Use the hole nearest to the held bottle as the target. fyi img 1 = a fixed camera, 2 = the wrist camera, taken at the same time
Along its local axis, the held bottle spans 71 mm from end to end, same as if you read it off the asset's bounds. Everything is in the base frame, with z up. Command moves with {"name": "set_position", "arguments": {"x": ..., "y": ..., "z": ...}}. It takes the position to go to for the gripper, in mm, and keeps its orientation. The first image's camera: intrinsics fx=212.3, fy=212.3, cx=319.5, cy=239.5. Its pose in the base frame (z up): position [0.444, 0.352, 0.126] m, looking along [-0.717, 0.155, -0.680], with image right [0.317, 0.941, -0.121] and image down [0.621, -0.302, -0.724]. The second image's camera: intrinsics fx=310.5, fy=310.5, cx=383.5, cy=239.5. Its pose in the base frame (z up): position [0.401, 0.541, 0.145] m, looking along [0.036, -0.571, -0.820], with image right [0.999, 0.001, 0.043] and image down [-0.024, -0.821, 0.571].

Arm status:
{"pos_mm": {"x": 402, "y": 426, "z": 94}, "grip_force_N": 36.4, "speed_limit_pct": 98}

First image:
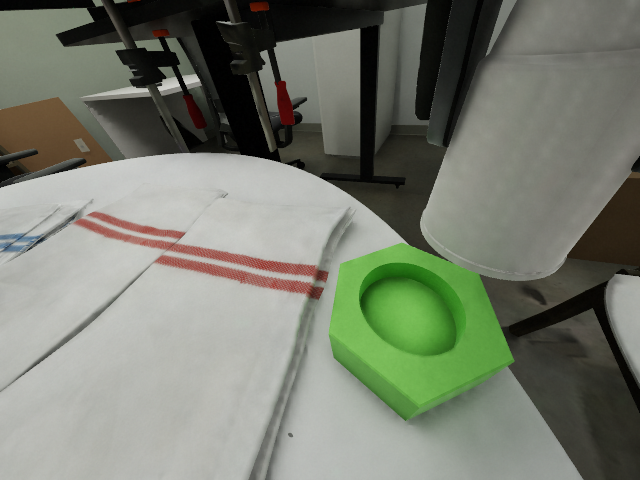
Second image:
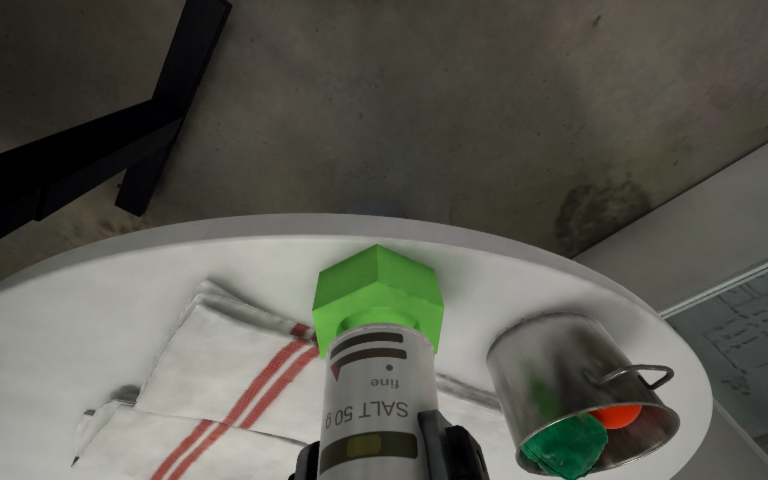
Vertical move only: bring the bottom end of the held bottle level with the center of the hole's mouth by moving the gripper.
{"name": "set_position", "arguments": {"x": 402, "y": 426, "z": 62}}

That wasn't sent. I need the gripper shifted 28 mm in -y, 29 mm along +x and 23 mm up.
{"name": "set_position", "arguments": {"x": 431, "y": 398, "z": 117}}
